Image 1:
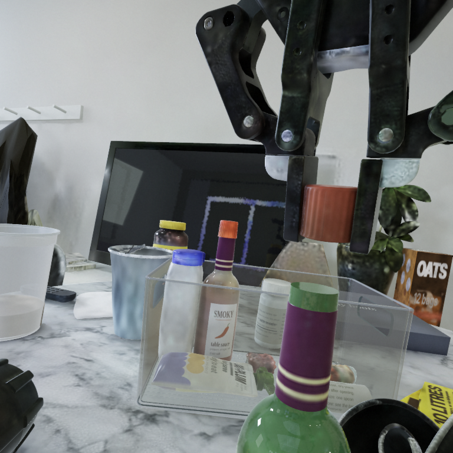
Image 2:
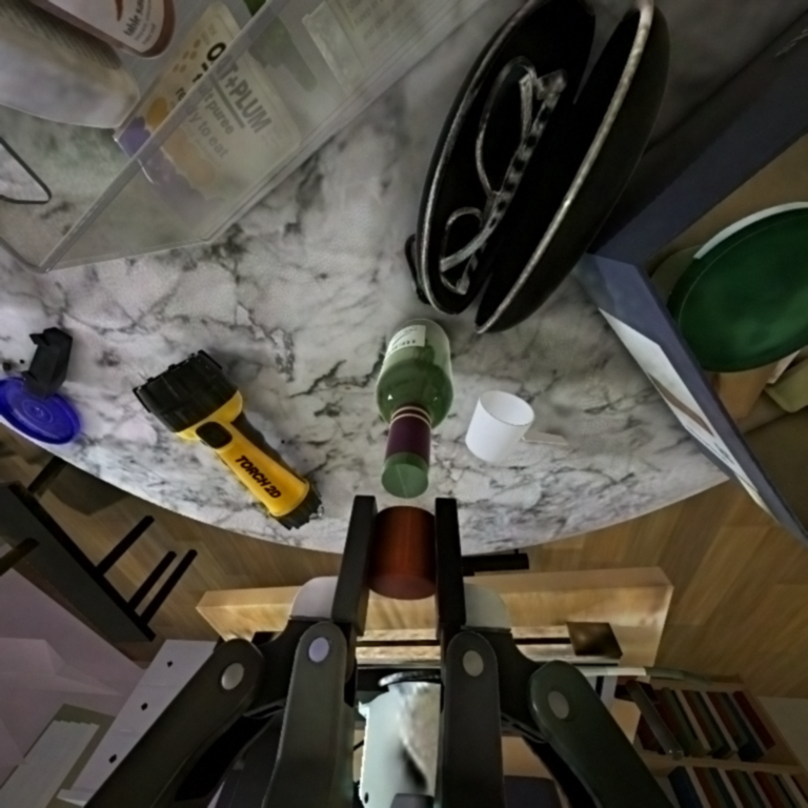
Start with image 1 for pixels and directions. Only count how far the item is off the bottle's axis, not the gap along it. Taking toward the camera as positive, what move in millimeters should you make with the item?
1 mm
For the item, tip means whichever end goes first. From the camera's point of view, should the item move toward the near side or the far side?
Toward the near side.
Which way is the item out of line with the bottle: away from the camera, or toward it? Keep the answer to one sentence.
It is out of line away from the camera.
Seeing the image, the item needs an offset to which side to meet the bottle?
The left
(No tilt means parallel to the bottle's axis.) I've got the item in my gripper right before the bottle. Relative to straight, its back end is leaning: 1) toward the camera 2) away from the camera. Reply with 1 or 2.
1
